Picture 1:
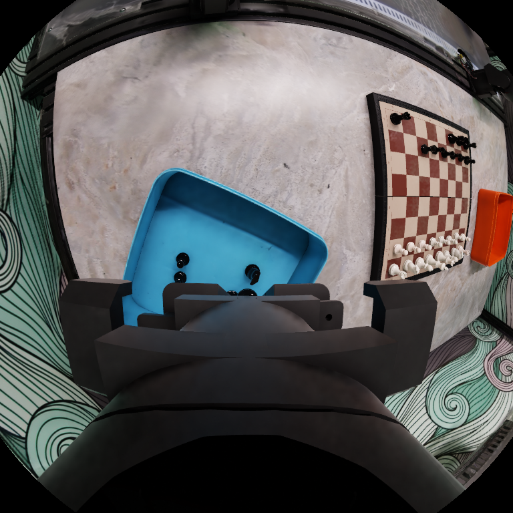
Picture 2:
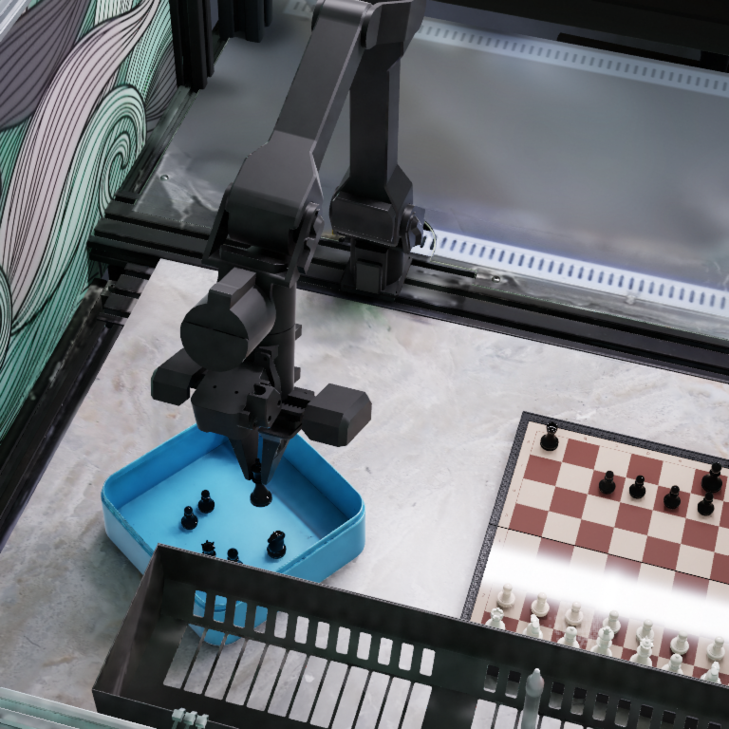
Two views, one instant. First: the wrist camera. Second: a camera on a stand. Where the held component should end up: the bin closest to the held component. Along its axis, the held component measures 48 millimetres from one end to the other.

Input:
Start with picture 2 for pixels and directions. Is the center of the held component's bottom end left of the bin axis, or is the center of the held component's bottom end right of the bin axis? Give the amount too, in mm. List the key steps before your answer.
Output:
Leading end at (261, 500), bin at (232, 495)
Gap along the axis ≈ 11.3 mm
Pushed straight in, it lands at (261, 508)
Its miss has a component of 28.2 px right
Scale that way ≈ 1.11 px/mm
Offset = 28.2 / 1.11 = 25.4 mm
=> 25.4 mm right

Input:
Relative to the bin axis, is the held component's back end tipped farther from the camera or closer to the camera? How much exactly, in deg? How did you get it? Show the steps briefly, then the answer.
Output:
If it were straight, the held component would be seen about 37° from end-on
It's seen about 49° from end-on
Its back end leans 49 - 37 = 12° farther from the camera, so its leading end points closer to the camera
=> 12° farther

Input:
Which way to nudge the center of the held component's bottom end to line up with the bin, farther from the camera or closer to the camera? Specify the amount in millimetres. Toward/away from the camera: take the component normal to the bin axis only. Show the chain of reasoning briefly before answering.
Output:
Picture 2: leading end at (261, 500), bin at (232, 495)
Picture 1: leading end at (247, 298), bin at (214, 292)
Let g be the gap along the axis, d the offset away from picture 2's camera, and s the offset to the right in picture 2
s ≈ 25.3 mm
In picture 2 it looks -6.3 mm out along the axis: 0.61 g + 0.79 d - 0.01 s = -6.3
In picture 1 it looks 4.9 mm out along the axis: 0.47 g - 0.74 d - 0.49 s = 4.9
Solving: g = 11.2 mm, d = -16.3 mm
=> 16.3 mm farther
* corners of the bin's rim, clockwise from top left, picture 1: (163, 162), (334, 245), (254, 372), (114, 326)
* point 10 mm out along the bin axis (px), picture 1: (214, 297)
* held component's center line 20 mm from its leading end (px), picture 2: (259, 483)
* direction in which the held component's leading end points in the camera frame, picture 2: [0.03, 0.81, 0.59]
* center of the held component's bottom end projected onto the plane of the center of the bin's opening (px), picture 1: (245, 292)
